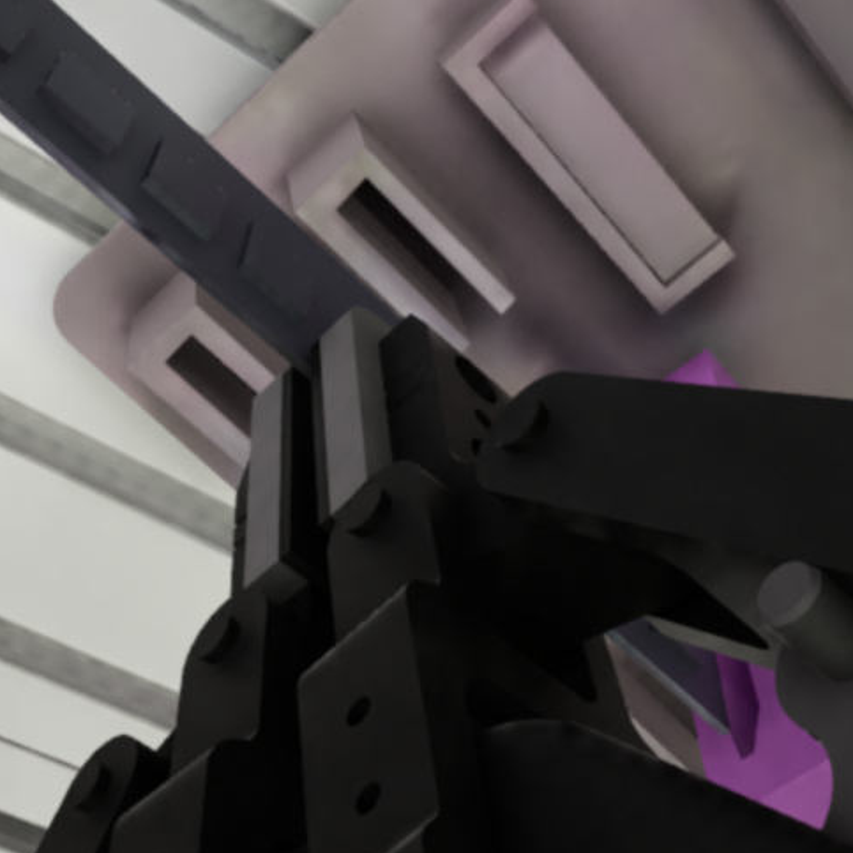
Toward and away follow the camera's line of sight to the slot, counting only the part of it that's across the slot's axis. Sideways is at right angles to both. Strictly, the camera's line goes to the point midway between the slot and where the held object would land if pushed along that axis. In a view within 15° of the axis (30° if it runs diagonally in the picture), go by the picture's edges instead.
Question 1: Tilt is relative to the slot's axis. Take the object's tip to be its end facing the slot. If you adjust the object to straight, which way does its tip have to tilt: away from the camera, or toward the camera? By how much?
Away from the camera, 2 degrees

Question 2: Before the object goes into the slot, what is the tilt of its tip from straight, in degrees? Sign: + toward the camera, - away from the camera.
+2°

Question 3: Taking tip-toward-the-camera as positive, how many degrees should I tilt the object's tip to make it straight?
-2 degrees

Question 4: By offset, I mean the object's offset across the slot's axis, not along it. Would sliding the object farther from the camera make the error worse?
Yes

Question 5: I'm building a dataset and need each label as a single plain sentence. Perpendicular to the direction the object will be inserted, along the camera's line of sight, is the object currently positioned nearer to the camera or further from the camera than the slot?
It is positioned further from the camera.

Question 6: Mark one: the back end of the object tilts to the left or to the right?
left

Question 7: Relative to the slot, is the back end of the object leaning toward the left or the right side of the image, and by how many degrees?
Toward the left side, 3 degrees

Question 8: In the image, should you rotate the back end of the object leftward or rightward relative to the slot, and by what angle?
Rightward, 3°
